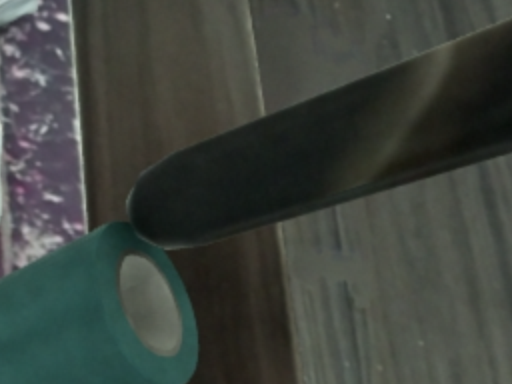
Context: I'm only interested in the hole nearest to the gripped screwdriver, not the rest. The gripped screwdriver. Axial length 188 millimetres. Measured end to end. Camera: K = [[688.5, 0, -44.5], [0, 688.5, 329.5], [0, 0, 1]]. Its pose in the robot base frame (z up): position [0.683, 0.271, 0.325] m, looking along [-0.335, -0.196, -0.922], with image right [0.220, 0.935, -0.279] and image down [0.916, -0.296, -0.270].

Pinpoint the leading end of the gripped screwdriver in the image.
[133, 218]

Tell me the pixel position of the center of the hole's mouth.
[150, 301]

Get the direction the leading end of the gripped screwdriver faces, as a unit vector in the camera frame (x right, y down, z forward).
[-0.75, 0.21, 0.63]

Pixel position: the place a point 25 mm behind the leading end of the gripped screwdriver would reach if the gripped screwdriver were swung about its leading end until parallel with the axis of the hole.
[249, 159]

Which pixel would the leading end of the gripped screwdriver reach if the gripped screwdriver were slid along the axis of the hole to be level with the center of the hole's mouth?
[123, 223]

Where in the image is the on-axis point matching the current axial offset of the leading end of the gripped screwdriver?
[161, 297]

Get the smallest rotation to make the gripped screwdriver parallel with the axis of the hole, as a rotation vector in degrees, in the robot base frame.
[5, -3, 5]

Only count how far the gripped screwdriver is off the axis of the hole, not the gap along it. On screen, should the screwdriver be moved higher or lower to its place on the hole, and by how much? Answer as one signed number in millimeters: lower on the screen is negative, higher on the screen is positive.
-17.0 mm

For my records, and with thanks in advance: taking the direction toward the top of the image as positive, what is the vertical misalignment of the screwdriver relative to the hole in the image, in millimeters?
+17.0 mm

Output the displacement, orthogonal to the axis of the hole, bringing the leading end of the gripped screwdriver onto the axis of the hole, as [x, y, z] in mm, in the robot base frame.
[17.1, 0.2, -3.1]

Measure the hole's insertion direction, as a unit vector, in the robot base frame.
[-0.08, -0.85, -0.51]

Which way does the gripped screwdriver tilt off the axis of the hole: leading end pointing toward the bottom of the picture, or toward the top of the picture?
up

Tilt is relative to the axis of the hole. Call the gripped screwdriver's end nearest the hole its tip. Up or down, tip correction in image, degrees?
Down 7.2°
